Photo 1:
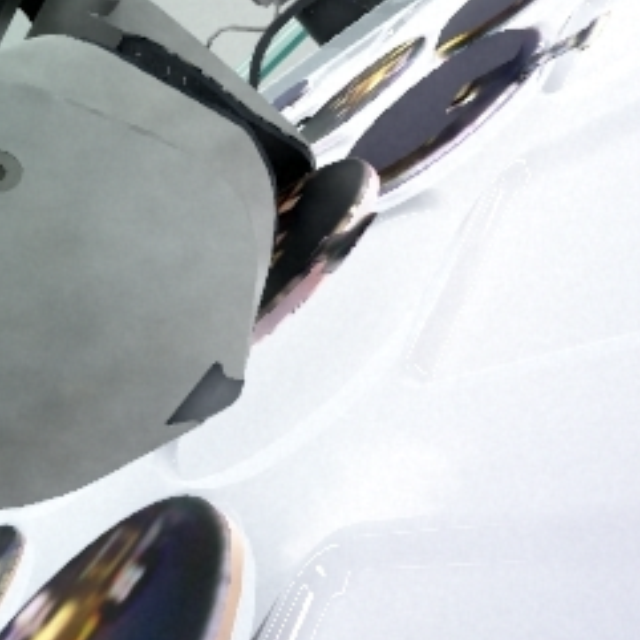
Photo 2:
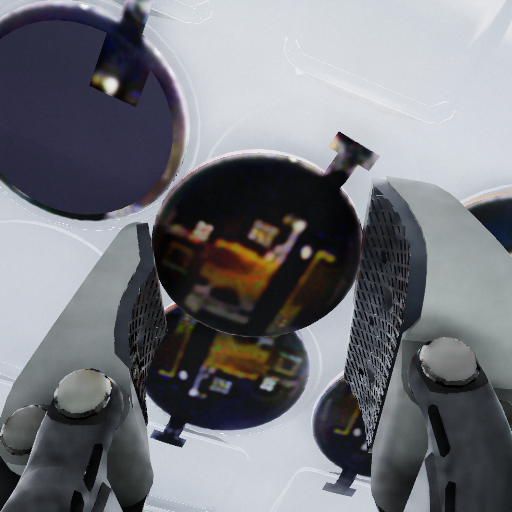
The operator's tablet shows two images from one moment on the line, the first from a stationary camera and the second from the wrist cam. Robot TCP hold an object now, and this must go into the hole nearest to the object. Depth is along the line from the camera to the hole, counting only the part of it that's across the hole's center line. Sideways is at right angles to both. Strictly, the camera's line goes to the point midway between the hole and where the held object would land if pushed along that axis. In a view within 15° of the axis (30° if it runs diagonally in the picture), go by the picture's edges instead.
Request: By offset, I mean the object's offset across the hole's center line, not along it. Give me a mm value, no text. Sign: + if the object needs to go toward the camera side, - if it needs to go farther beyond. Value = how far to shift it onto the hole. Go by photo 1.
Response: 14
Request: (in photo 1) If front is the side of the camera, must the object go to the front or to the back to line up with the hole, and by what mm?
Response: To the front, 14 mm.
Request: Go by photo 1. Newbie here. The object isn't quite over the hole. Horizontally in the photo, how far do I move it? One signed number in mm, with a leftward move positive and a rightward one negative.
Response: -1 mm
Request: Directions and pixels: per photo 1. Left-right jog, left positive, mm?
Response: -1 mm
